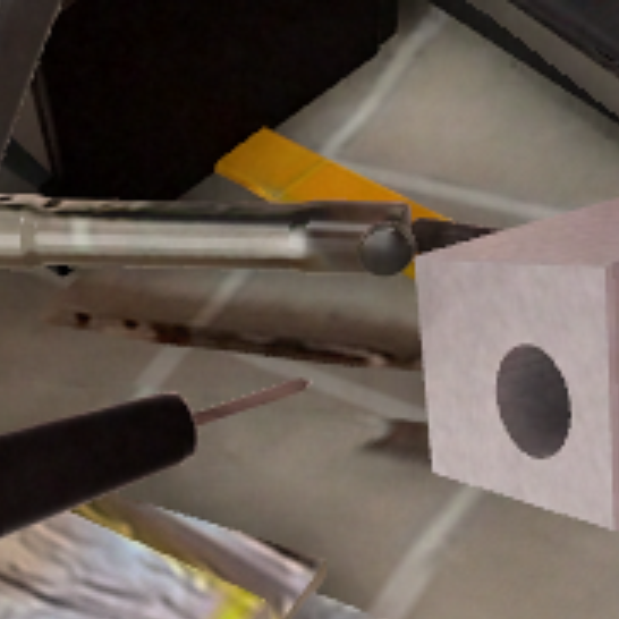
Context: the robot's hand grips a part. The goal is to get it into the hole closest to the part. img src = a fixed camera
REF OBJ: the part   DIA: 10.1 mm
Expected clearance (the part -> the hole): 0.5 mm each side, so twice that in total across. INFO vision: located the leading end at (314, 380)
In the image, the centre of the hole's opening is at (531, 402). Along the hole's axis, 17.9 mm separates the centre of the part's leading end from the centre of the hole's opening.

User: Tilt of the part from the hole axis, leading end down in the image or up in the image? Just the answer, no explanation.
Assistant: up
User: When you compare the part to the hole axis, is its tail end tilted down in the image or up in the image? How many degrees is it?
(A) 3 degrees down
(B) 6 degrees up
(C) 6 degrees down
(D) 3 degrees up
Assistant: A
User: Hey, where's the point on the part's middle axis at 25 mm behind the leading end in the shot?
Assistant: (72, 462)
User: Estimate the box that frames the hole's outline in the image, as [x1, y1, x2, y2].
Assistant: [495, 344, 571, 459]
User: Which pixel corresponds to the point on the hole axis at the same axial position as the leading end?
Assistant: (354, 453)
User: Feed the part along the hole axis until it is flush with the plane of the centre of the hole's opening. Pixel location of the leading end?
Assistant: (487, 330)
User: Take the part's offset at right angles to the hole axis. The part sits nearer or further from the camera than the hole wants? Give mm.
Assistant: Further, 4 mm.
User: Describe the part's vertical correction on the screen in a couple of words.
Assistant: Move it down
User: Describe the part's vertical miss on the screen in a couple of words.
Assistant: Too far up
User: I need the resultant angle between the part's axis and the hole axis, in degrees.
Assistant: 4 degrees
